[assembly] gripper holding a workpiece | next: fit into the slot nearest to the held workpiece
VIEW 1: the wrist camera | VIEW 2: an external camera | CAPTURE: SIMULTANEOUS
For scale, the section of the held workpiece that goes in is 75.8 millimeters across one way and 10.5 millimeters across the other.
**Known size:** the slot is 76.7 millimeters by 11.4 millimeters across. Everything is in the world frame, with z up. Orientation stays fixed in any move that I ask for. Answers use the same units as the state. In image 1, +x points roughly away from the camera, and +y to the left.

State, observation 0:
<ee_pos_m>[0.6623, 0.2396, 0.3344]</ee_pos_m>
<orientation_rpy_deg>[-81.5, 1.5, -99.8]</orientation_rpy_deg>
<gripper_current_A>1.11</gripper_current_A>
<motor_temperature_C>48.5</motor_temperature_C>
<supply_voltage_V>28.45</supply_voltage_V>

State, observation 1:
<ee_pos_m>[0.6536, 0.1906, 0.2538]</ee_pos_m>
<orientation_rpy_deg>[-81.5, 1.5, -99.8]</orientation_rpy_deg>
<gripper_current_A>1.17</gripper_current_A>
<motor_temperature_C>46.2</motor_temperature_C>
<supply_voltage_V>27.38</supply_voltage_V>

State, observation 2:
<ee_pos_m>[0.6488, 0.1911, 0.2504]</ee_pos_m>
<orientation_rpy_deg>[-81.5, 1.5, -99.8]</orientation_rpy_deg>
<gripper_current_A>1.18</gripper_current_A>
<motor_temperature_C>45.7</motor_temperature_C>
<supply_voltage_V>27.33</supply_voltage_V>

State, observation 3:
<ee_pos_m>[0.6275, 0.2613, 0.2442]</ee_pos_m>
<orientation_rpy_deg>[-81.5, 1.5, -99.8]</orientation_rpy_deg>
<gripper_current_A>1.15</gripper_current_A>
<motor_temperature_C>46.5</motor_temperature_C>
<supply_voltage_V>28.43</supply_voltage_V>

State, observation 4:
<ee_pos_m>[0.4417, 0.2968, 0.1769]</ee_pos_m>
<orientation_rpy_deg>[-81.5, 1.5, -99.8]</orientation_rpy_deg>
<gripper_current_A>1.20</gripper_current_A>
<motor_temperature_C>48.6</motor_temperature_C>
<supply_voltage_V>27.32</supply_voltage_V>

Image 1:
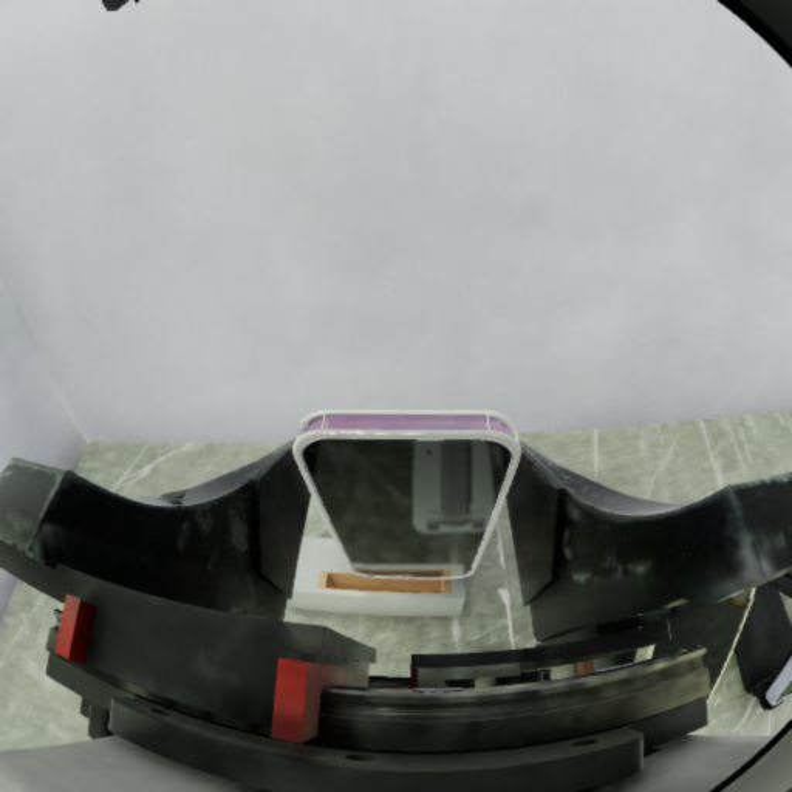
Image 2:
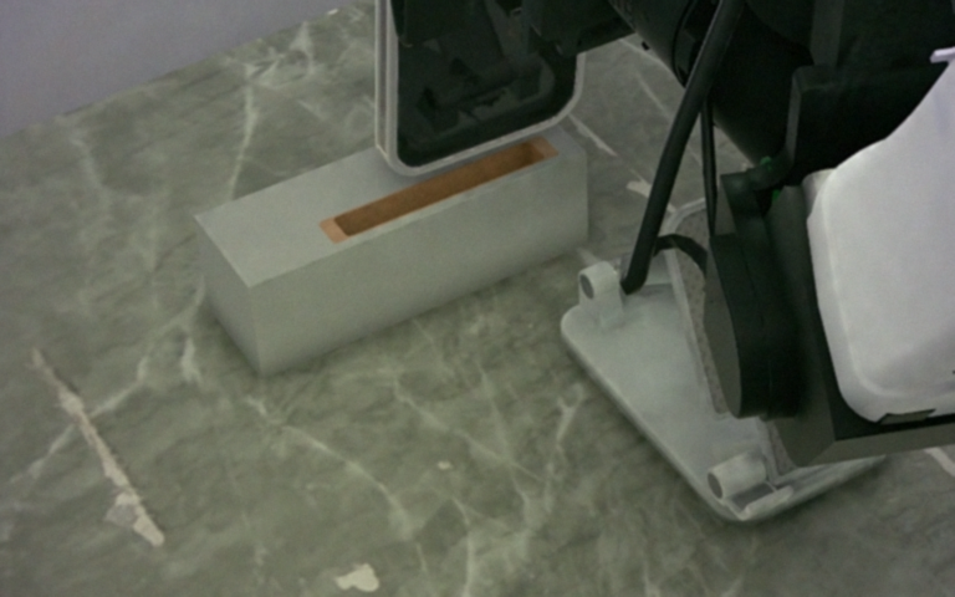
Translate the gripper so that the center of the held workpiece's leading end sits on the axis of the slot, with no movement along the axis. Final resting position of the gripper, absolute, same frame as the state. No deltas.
[0.4398, 0.3160, 0.1769]

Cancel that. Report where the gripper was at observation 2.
[0.6488, 0.1911, 0.2504]

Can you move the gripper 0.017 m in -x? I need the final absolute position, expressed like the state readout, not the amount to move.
[0.4247, 0.2968, 0.1769]
